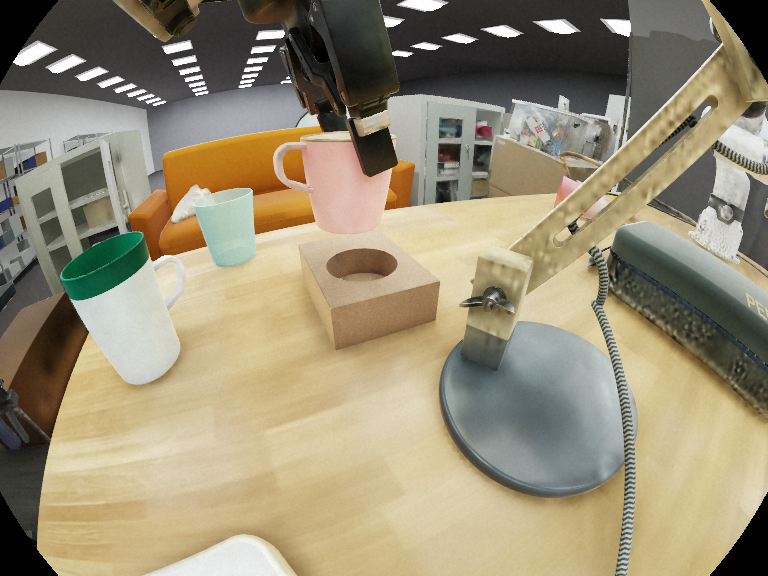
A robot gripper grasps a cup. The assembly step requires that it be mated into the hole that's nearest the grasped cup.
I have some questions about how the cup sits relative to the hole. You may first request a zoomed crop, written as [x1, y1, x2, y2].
[250, 80, 490, 320]
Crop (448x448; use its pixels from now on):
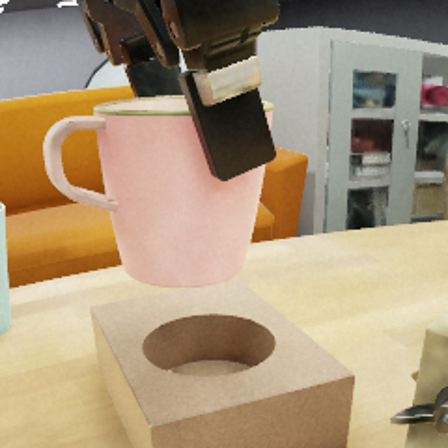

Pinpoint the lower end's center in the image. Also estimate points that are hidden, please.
[184, 265]

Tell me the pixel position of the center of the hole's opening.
[208, 342]

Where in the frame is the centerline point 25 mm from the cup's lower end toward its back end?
[183, 206]

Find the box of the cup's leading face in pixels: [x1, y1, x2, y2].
[123, 245, 244, 290]

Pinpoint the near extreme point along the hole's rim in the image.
[211, 376]

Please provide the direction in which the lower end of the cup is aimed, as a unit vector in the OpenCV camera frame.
[-0.04, 0.83, 0.56]

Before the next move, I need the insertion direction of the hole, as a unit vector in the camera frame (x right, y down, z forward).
[0.00, 0.85, 0.53]

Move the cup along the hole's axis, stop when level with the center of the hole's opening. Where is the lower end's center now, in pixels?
[188, 351]

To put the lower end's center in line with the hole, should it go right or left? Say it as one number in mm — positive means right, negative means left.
9.0

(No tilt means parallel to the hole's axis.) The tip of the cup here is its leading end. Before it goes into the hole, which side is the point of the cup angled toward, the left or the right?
It's angled toward the left.

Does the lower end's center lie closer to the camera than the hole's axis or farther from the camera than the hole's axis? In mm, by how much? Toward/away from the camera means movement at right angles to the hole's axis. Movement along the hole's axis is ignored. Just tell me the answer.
8.3 mm closer

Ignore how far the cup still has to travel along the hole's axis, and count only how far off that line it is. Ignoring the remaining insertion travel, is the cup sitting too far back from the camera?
No.

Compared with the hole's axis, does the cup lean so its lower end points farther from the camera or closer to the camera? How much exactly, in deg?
2.2 degrees farther
